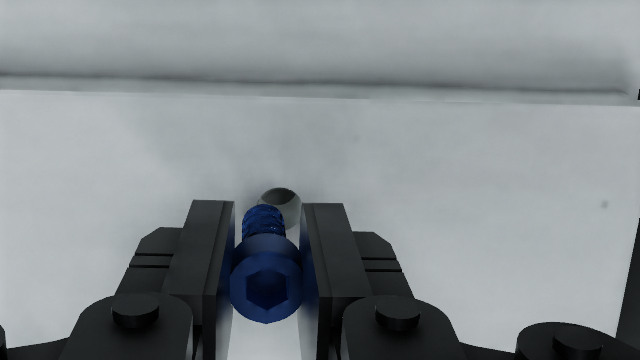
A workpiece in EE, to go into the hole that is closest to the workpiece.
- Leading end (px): [263, 222]
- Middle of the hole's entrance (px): [279, 209]
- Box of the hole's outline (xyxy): [257, 188, 302, 230]
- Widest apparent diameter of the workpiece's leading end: 42 px
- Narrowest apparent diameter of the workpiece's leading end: 39 px
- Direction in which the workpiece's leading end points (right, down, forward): [-0.10, -0.32, 0.94]
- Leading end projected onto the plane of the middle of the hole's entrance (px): [262, 218]
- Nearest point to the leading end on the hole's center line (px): [280, 213]
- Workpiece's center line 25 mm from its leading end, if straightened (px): [265, 280]

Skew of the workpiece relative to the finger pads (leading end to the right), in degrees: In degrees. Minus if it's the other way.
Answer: -2

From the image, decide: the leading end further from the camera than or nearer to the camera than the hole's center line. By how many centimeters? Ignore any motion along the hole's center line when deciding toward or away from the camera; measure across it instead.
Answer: Further, 0.15 cm
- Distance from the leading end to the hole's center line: 0.37 cm
